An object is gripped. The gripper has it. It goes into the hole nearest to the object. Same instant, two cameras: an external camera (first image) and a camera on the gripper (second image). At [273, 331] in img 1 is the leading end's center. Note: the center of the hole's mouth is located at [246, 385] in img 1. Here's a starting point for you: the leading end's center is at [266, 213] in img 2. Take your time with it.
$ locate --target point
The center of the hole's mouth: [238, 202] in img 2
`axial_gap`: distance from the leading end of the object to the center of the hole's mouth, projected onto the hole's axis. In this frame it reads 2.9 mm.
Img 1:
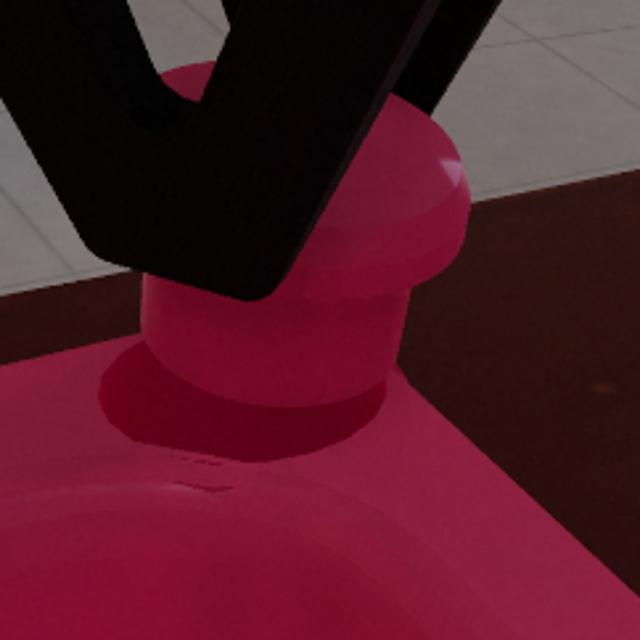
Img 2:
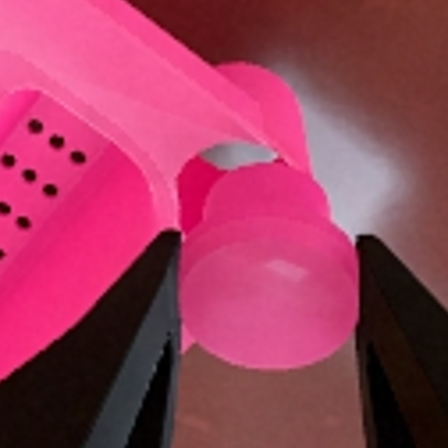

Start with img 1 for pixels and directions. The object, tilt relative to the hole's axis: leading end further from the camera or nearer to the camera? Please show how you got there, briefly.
Leading end at [273, 331]
10 mm back along its center line: [285, 239]
If it were straight, that would be at [269, 233]
The difference has a component of 4.7 px nearer to the camera
At about 5.42 px/mm, that's 4.7 / 5.42 = 0.9 mm
Its rear end leans asin(0.9 / 10) = 5° that way, so its leading end points further from the camera
Answer: Further
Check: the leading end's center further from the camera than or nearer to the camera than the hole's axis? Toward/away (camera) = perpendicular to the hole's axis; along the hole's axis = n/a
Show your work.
Img 1: leading end at [273, 331], hole at [246, 385]
Img 2: leading end at [266, 213], hole at [238, 202]
Let g be the gap along the axis, d the offset away from img 1's camera, and s the offset to the right in img 1
s ≈ 2.5 mm
In img 1 it looks 4.8 mm out along the axis: 0.84 g + 0.54 d - 0.01 s = 4.8
In img 2 it looks 5.1 mm across the axis (right is positive): 0.89 d + 0.46 s = 5.1
Solving: g = 2.9 mm, d = 4.4 mm
Answer: Further
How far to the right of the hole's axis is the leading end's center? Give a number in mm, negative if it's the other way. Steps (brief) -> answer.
Leading end at [273, 331], hole at [246, 385]
Gap along the axis ≈ 2.9 mm
Pushed straight in, it lands at [274, 358]
Its miss has a component of 29.3 px to the right
Scale that way ≈ 11.79 px/mm
Offset = 29.3 / 11.79 = 2.5 mm
Answer: 2.5
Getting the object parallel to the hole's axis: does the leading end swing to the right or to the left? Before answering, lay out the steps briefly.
Leading end at [273, 331]
10 mm back along its center line: [285, 239]
If it were straight, that would be at [269, 233]
The difference has a component of 15.6 px to the right
At about 12.17 px/mm, that's 15.6 / 12.17 = 1.3 mm
Its rear end leans asin(1.3 / 10) = 7° that way, so its leading end points to the left
Answer: Right
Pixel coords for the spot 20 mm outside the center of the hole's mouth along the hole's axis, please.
[235, 181]
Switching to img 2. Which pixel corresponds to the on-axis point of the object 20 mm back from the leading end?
[268, 307]
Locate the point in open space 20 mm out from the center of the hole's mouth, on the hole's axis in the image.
[237, 276]
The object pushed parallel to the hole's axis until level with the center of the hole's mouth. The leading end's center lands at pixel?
[266, 203]
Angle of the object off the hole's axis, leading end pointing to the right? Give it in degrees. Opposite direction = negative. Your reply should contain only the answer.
1
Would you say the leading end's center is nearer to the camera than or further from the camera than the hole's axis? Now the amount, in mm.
Further, 0.4 mm
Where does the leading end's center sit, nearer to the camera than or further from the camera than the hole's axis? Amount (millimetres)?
Further, 0.4 mm
